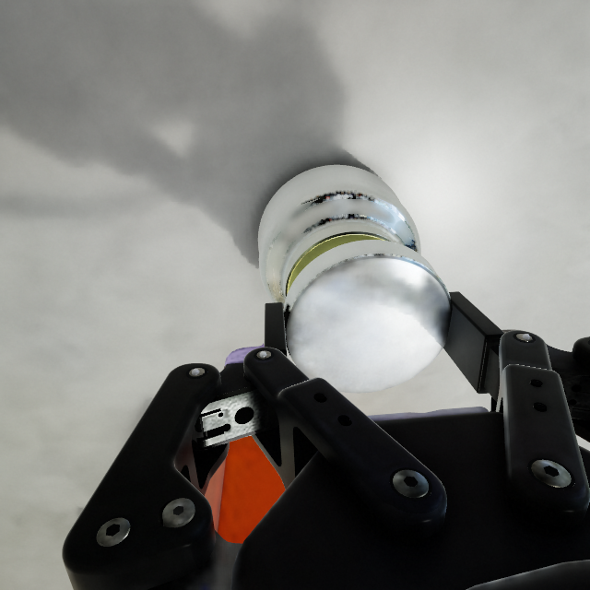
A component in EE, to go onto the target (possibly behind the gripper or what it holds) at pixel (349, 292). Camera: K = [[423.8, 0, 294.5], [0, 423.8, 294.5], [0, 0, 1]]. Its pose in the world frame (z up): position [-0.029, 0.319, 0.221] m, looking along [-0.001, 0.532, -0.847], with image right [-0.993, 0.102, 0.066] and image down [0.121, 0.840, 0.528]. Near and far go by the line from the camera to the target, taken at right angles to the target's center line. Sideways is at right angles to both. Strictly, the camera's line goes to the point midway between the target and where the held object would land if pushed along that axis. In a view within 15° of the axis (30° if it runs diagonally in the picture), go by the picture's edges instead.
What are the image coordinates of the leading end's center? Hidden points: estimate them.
(362, 313)
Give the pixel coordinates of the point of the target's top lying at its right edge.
(413, 270)
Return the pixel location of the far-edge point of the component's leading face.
(382, 369)
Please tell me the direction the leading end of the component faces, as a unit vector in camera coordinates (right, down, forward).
[-0.07, -0.51, 0.86]
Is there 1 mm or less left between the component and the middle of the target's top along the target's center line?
no
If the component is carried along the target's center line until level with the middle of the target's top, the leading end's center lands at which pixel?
(353, 286)
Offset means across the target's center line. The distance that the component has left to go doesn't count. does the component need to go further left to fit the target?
yes
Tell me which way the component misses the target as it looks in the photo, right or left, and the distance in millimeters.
Right, 2.3 millimeters
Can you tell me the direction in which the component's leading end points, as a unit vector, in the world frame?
[0.00, 0.02, -1.00]
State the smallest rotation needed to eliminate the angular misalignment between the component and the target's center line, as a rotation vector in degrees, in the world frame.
[-1, 0, 0]
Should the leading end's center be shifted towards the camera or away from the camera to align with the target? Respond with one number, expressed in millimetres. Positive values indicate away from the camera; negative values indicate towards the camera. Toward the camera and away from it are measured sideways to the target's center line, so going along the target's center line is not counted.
2.3
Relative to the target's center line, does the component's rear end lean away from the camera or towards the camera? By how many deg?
towards, 1°
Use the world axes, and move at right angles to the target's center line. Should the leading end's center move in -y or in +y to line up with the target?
+y
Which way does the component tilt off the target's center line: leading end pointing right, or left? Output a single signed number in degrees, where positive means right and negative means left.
0
